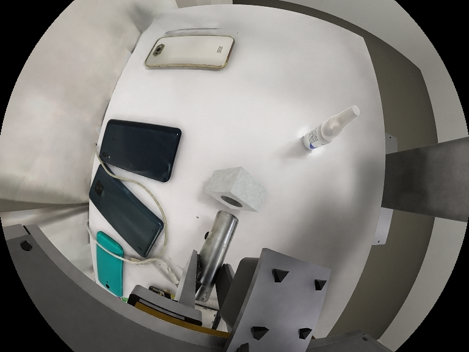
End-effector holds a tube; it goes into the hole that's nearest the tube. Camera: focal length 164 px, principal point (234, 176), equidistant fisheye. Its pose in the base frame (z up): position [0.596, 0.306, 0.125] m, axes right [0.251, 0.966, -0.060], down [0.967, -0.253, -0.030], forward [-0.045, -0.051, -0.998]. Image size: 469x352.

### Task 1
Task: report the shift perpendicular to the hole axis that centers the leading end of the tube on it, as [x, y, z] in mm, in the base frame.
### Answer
[-1.8, -2.3, 0.1]
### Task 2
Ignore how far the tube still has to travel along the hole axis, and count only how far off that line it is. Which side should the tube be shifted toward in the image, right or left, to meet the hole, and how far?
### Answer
Left, 3 mm
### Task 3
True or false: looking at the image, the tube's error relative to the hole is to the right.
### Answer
True
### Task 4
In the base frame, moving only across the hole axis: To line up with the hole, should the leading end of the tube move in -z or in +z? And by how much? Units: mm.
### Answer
Hard to tell from this view: probably between 15 mm -z and 4 mm +z. I'd look again from closer, or from another side.
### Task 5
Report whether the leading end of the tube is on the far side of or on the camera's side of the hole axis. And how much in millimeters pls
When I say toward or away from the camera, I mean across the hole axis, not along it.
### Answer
Unclear from this view: probably between 12 mm to the camera's side and 5 mm to the far side. A closer look or another angle would help.
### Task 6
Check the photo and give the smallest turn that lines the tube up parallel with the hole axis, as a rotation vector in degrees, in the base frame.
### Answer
[6, 8, 0]
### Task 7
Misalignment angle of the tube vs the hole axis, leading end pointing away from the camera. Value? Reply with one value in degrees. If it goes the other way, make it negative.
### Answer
9.8
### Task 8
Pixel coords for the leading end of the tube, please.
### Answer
(228, 216)
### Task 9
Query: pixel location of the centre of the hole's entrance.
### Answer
(231, 201)
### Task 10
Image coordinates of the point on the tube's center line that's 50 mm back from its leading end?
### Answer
(207, 265)
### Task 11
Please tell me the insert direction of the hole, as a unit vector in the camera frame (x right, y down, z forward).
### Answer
[0.38, -0.84, 0.39]
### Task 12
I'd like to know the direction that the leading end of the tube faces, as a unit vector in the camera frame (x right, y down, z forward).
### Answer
[0.36, -0.76, 0.54]
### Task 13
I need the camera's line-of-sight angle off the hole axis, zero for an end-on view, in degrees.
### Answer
75.9°
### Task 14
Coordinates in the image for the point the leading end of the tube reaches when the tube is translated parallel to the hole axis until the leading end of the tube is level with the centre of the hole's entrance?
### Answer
(234, 203)
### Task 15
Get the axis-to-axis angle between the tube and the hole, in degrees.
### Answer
9.8°
